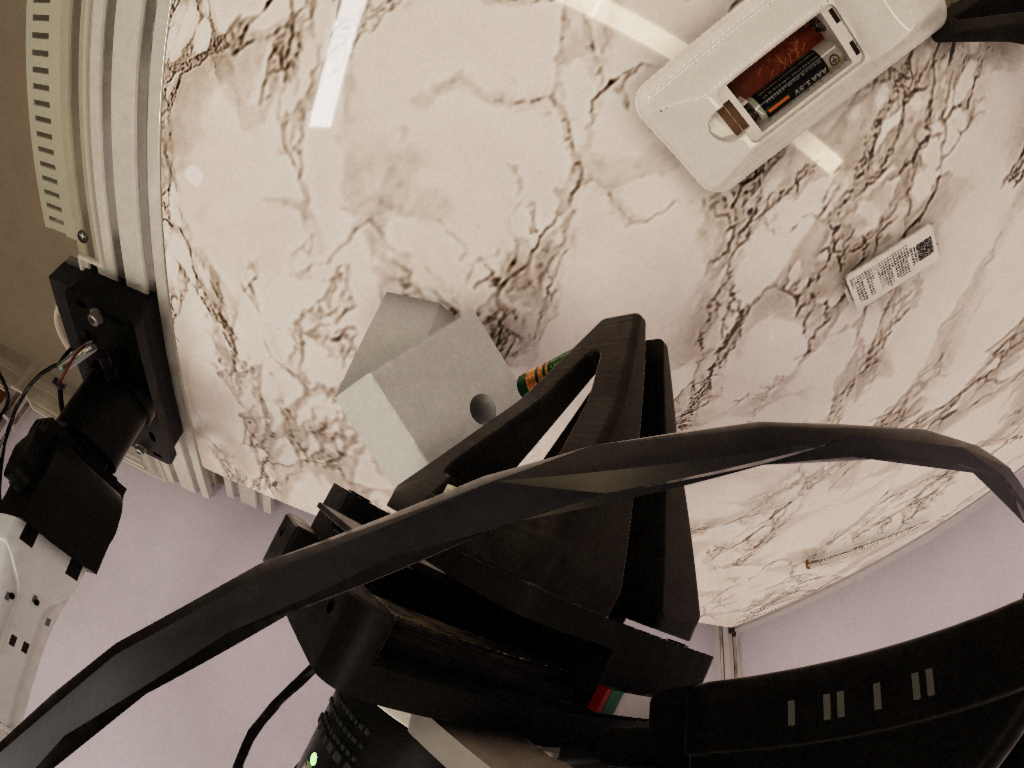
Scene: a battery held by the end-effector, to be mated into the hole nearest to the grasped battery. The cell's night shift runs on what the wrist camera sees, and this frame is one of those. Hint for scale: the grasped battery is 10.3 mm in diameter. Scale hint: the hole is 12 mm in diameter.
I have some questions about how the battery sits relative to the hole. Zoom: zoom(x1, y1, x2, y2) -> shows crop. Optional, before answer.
zoom(440, 310, 590, 460)
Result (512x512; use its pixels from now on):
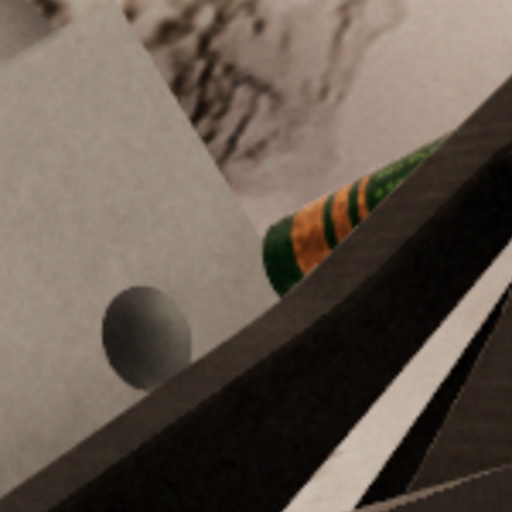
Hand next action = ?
Tilt the battery's rear end 5° toward the bottom of the picture and 11° toward the viewer, pivoting on its leading end. Move the battery 1.6 mm toward the bottom of the picture and 2.1 mm away from the viewer. Then slide it straight in.
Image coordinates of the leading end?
(290, 272)
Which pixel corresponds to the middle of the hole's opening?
(147, 338)
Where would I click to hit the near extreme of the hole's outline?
(105, 353)
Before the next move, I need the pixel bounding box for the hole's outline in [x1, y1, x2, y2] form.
[101, 285, 192, 391]
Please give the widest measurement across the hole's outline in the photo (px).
108
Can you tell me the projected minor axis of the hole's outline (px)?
88
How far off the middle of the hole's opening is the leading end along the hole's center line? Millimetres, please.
29.3 mm
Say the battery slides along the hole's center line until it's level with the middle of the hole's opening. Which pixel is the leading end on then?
(128, 330)
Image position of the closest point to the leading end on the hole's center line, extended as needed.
(311, 282)
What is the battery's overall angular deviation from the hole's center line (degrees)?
12
